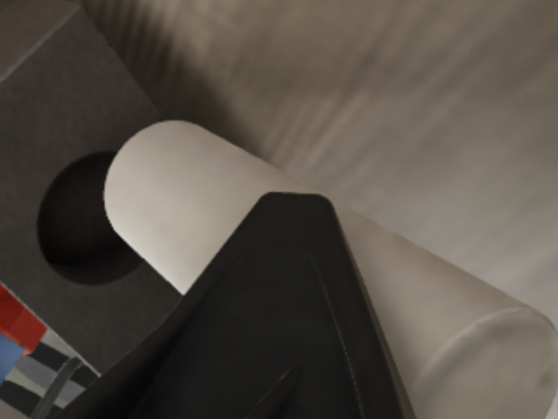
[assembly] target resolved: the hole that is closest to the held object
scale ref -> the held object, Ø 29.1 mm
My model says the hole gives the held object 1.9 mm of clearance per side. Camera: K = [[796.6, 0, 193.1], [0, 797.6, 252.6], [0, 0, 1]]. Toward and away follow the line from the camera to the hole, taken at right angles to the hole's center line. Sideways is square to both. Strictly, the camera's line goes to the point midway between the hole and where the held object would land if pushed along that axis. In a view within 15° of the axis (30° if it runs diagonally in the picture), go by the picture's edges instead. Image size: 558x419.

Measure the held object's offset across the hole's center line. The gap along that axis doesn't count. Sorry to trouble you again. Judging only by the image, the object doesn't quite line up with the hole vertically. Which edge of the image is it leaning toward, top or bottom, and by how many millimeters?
Top, 13.4 mm

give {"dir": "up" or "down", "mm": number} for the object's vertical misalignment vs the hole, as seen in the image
{"dir": "up", "mm": 13.4}

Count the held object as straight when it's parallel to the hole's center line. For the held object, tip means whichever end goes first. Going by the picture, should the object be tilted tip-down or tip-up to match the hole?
tip-down
